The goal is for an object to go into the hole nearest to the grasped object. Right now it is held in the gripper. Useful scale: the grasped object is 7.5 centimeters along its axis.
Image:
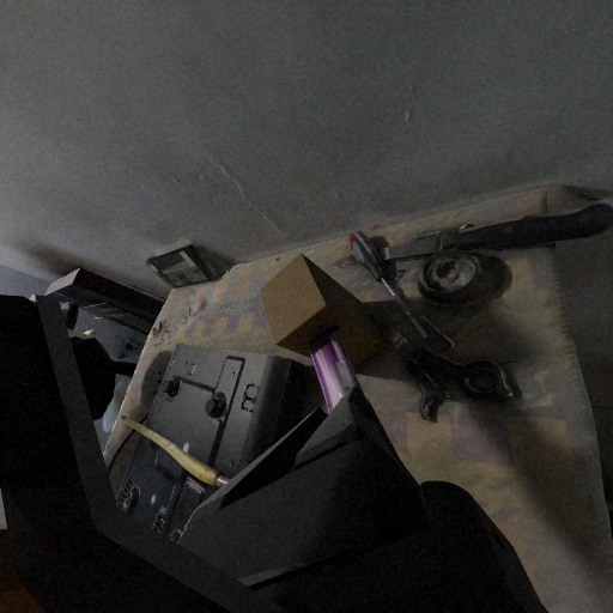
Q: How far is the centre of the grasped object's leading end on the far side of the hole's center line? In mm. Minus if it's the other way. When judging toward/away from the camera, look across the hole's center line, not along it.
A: -2.1

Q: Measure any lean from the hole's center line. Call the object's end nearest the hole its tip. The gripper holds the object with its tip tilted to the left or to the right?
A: The tip is tilted to the right.

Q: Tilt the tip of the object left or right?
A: Left

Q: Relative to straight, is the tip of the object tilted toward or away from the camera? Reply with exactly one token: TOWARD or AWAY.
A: AWAY

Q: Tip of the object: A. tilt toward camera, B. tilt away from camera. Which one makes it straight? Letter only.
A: A

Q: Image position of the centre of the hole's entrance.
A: [323, 336]

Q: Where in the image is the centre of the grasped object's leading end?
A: [321, 340]

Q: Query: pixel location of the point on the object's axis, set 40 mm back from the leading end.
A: [341, 395]

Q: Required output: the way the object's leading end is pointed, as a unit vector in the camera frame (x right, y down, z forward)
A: [-0.24, -0.70, 0.67]

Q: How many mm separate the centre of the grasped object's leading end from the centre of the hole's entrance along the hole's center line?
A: 3.6 mm

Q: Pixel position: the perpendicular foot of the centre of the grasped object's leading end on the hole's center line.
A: [325, 340]

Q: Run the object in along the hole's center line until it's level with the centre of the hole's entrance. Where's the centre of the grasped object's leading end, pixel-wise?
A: [319, 336]
